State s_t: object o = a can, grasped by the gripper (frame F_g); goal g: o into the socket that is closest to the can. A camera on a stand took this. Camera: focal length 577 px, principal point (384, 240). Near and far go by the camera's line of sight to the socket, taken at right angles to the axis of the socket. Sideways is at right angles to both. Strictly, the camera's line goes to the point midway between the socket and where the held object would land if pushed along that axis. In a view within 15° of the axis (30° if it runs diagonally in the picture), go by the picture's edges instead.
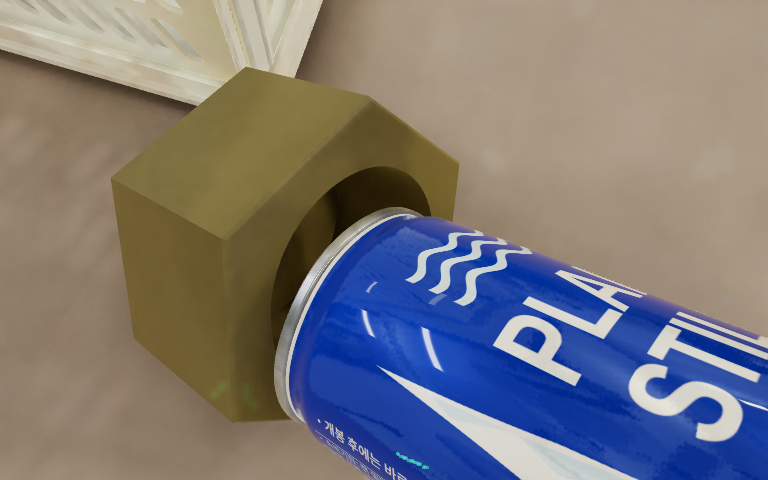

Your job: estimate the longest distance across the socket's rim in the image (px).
231 px
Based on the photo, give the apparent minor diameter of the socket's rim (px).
139 px
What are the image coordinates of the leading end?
(364, 318)
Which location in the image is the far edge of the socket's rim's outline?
(412, 307)
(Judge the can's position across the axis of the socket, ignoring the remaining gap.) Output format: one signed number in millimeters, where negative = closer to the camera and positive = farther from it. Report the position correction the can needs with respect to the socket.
5.9
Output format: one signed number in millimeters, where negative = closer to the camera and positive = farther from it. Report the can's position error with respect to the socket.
-5.9
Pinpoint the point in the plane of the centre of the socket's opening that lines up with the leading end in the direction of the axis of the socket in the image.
(332, 300)
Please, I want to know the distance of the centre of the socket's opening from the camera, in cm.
13.8 cm
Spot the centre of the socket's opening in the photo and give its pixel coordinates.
(361, 278)
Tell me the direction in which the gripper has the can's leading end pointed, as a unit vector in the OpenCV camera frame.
[-0.75, -0.32, 0.58]
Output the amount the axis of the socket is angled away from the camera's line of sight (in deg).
54°
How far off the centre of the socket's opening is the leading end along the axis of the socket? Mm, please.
10.2 mm
